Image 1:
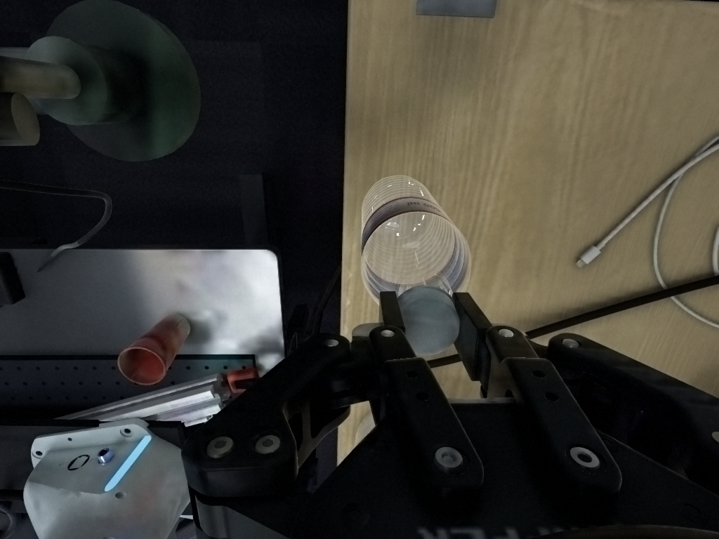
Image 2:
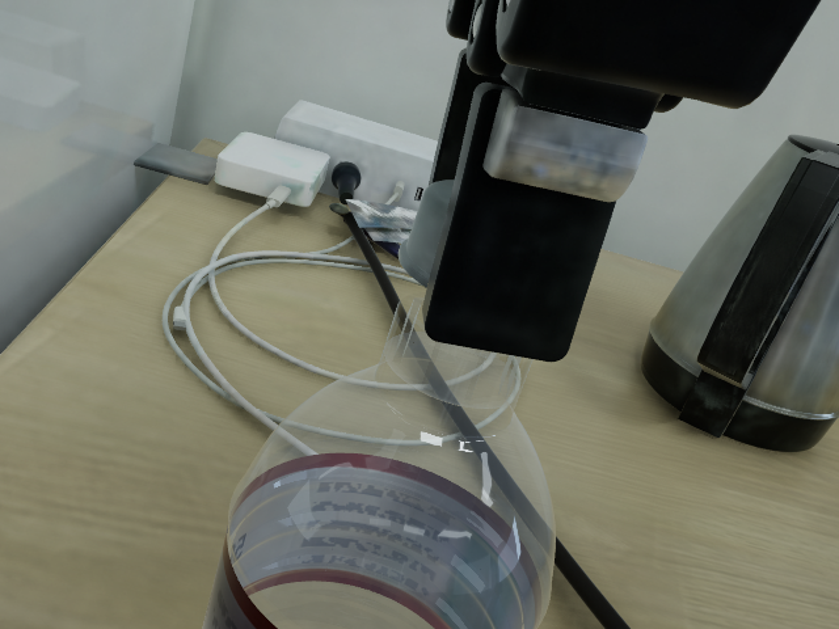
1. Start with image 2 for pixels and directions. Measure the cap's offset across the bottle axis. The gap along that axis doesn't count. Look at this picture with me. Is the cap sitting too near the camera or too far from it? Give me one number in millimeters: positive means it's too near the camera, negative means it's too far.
+4 mm
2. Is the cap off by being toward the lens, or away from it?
Toward the lens, 4 mm.
